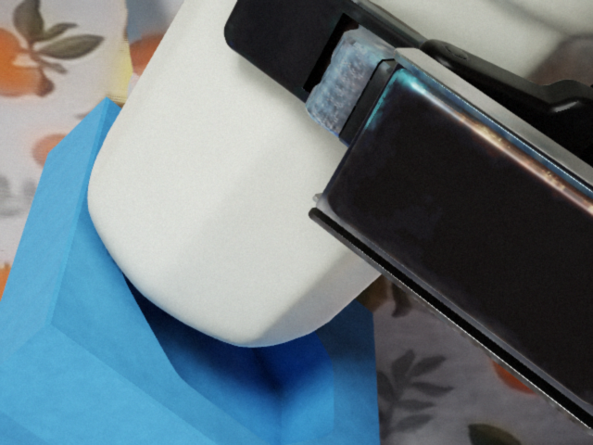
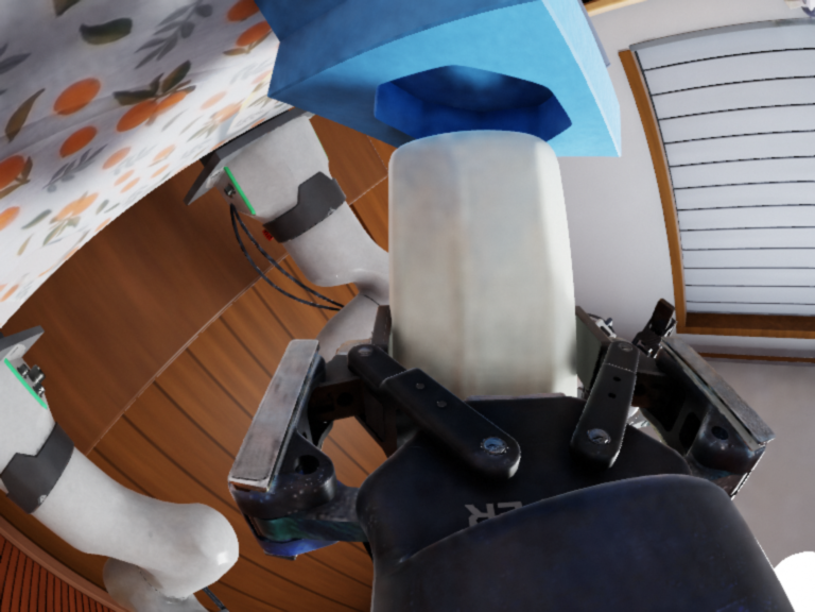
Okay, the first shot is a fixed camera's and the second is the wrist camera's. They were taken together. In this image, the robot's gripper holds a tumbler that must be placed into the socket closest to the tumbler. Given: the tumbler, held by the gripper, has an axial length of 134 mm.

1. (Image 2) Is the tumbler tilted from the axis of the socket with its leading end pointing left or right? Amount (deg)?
9 degrees left

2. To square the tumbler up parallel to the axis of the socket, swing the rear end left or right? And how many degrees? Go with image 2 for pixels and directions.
9 degrees left

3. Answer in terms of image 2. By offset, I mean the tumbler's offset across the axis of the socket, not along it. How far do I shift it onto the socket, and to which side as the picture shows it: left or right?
0.8 mm to the left

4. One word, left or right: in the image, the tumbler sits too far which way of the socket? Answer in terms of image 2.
right

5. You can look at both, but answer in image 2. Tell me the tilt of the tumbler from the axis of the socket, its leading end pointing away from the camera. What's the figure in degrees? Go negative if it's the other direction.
-7

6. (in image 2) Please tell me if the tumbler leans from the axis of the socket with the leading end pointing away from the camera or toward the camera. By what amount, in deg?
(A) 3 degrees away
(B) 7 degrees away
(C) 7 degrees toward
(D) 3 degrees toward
C

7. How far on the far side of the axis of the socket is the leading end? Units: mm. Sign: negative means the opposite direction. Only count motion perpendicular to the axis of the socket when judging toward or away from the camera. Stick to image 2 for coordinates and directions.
19.1

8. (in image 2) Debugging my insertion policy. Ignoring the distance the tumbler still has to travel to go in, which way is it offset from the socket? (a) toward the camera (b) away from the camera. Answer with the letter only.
b

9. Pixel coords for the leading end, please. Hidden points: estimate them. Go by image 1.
[202, 244]

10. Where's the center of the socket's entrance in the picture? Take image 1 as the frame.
[234, 320]

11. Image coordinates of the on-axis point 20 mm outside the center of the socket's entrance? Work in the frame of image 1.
[291, 273]

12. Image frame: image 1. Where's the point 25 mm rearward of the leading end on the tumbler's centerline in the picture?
[258, 176]

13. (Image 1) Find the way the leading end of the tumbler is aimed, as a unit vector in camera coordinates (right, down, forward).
[-0.55, 0.65, 0.52]

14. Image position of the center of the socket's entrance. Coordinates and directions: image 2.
[470, 116]

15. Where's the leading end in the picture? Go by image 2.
[470, 148]

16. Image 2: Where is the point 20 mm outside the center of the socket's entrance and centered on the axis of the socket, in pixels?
[466, 168]

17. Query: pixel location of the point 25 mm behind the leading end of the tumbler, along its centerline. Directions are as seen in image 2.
[475, 208]

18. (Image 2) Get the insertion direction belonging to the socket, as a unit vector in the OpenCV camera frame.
[0.10, -0.99, -0.10]

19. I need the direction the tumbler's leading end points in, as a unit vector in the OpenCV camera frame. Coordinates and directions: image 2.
[-0.08, -0.98, -0.20]

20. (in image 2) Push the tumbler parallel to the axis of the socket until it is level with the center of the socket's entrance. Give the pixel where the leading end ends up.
[471, 135]

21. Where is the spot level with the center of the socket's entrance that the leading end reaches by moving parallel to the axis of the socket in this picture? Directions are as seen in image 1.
[186, 259]
